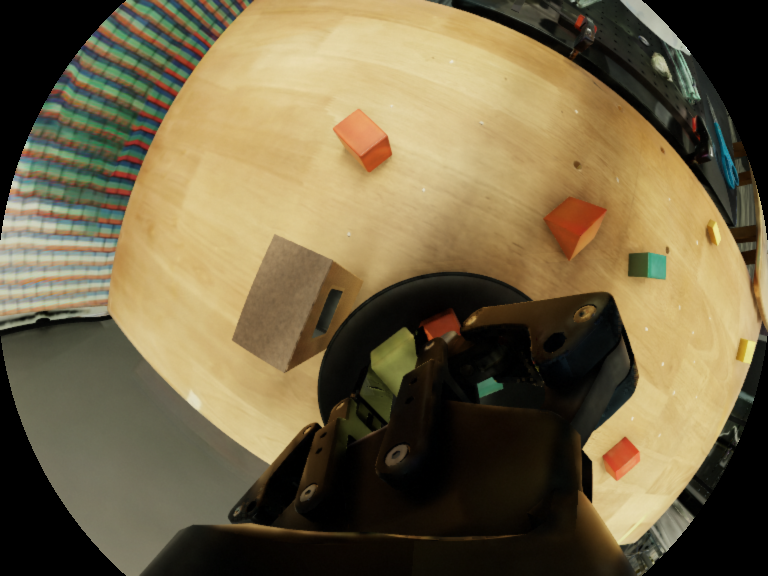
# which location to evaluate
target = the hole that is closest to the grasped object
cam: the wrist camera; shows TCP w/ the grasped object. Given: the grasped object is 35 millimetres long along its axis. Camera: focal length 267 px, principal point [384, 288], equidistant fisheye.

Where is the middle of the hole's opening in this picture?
[328, 313]
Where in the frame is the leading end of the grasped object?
[388, 345]
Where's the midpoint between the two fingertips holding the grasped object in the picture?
[403, 360]
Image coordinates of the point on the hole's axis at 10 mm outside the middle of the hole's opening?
[343, 321]
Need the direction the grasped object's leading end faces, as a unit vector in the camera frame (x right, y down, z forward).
[-0.64, -0.77, -0.08]
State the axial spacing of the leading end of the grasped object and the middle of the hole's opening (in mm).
39 mm
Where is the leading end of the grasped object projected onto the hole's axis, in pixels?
[389, 342]
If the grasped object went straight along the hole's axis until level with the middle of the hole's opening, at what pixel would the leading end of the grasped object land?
[327, 315]
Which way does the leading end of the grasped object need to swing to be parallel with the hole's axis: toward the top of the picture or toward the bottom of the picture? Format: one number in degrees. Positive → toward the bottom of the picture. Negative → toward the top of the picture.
24
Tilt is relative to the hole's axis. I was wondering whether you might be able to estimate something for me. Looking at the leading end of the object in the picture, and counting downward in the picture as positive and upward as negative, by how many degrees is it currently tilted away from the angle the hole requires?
-24°
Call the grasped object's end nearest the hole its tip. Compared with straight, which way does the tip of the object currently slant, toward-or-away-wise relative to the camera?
Toward the camera
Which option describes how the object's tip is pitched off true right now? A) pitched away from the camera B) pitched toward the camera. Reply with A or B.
B
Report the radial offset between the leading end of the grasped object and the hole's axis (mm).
2 mm
